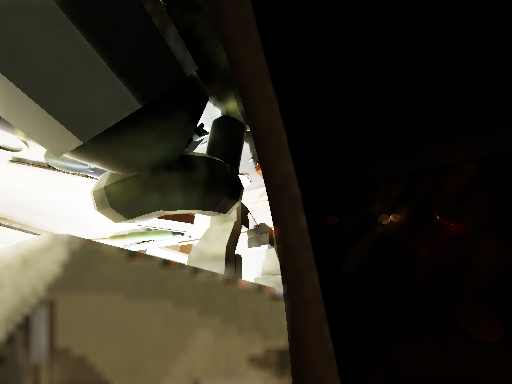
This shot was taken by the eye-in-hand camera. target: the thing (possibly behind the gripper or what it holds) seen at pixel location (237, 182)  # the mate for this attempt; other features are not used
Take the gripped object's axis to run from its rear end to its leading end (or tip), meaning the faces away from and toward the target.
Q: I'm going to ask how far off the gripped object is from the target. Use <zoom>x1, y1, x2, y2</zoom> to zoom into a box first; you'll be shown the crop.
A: <zoom>200, 150, 300, 250</zoom>
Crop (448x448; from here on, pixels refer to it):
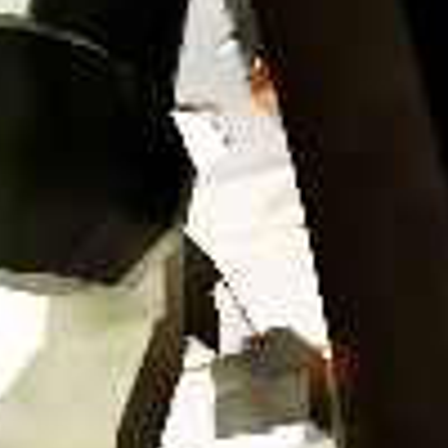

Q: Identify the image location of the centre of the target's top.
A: x=167, y=145

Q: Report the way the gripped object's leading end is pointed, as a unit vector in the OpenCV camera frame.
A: [-0.06, -0.82, 0.57]

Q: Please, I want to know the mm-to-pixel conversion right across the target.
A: 5.6

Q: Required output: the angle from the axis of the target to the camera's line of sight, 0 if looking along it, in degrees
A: 53

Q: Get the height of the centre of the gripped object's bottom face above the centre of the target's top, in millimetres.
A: 32.0

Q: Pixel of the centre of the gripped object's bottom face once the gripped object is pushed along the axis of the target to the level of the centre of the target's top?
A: x=192, y=148

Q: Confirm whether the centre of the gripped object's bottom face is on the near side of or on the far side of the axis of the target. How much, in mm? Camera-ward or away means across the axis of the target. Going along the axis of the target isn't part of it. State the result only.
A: 0.7 mm to the far side
